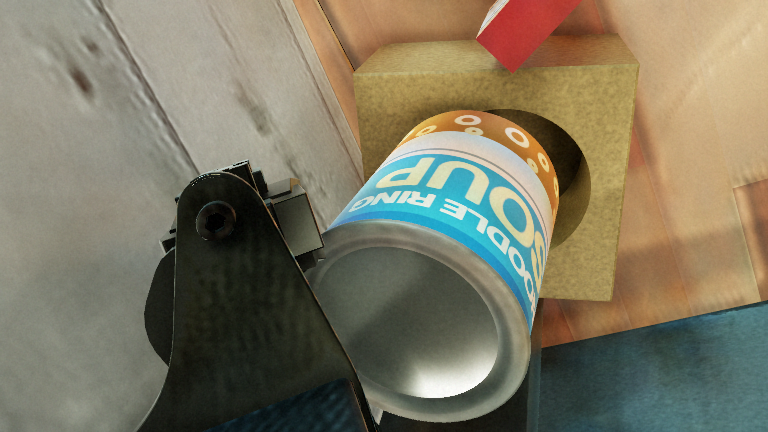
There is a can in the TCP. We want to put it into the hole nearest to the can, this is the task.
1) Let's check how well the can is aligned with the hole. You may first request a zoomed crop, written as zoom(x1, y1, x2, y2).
zoom(310, 40, 680, 410)
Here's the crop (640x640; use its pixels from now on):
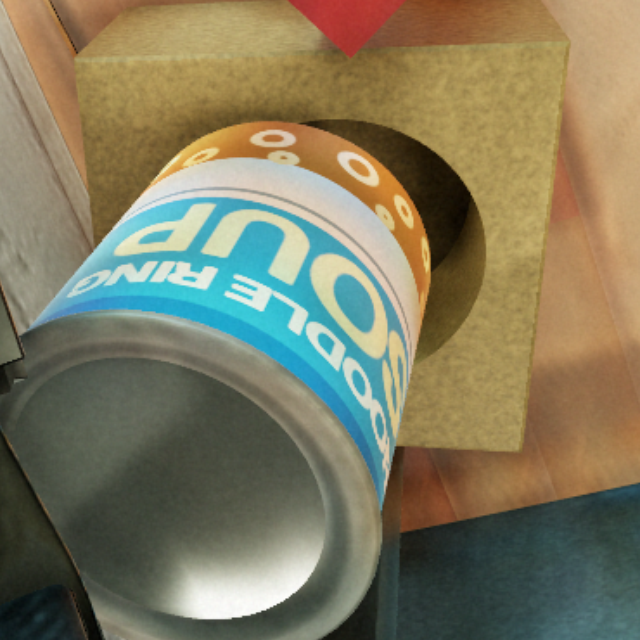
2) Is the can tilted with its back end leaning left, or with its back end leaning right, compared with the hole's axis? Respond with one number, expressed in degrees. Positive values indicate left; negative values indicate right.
8
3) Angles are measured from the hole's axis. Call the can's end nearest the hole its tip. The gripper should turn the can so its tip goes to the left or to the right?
So the tip goes to the left.
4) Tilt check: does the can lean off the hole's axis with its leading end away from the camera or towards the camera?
towards
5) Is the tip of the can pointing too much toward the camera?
Yes
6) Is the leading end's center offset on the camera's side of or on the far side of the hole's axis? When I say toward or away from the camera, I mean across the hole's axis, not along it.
camera's side
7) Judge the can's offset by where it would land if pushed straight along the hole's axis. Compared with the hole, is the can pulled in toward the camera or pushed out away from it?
Pulled in
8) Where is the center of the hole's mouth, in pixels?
[331, 260]
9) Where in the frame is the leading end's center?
[277, 262]
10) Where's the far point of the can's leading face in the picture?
[264, 381]
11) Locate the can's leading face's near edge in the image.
[293, 122]
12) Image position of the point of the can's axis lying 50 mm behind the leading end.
[213, 390]
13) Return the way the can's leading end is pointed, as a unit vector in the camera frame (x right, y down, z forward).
[0.35, -0.49, 0.80]
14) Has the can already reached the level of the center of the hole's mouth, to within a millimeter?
no
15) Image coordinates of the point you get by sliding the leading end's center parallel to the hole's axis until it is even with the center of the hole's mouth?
[281, 242]
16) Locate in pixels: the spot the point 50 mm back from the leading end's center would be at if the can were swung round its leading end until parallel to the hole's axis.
[253, 386]
